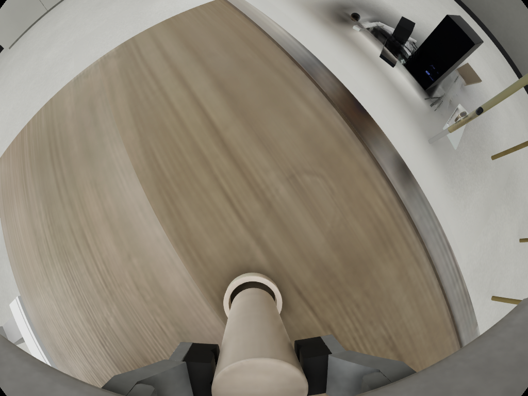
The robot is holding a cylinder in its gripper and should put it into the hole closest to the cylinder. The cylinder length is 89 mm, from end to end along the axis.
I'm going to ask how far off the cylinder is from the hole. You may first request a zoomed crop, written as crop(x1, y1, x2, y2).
crop(160, 216, 340, 396)
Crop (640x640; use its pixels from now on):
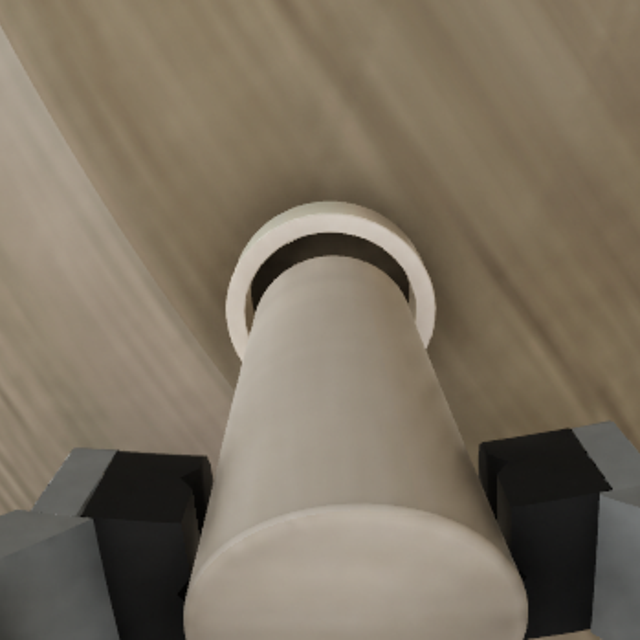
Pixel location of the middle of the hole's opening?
(330, 314)
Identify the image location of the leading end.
(332, 328)
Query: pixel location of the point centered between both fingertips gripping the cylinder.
(347, 497)
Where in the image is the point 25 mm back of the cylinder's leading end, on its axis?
(335, 379)
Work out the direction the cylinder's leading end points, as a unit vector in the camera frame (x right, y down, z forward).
[-0.06, 0.15, 0.99]
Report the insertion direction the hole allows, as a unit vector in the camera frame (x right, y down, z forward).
[-0.06, 0.17, 0.98]
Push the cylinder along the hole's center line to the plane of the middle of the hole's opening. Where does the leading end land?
(332, 322)
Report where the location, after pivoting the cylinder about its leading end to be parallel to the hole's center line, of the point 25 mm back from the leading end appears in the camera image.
(334, 377)
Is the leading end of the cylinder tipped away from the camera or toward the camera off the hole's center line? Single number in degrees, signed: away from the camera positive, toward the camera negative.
-1
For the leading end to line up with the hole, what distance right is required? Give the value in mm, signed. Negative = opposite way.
0
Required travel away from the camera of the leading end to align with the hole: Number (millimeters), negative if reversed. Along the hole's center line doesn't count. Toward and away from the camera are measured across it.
-2
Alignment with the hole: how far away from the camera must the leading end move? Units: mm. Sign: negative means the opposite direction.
-2
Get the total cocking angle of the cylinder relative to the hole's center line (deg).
1 degree
